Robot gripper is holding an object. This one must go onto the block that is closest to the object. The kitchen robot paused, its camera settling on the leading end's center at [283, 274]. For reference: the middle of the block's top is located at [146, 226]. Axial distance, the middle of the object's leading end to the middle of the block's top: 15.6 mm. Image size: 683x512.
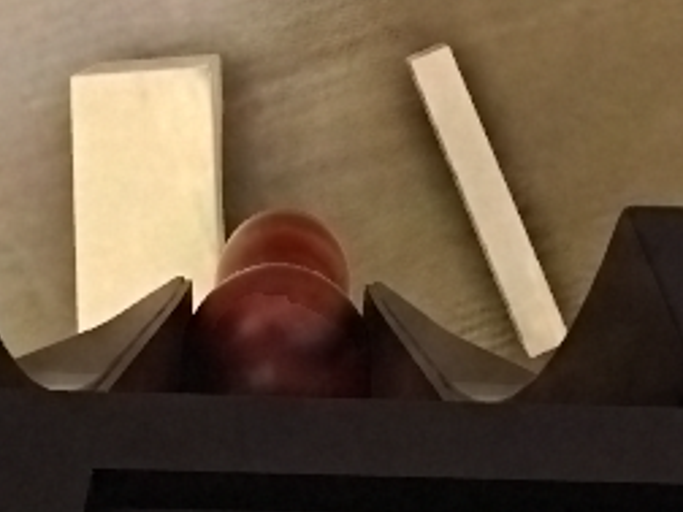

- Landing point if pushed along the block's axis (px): [284, 251]
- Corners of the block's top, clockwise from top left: [68, 74], [210, 65], [226, 384], [78, 396]
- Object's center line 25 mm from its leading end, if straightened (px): [282, 321]
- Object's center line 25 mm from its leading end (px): [280, 318]

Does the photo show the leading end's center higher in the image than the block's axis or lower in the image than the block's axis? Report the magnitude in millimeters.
4.9 mm lower
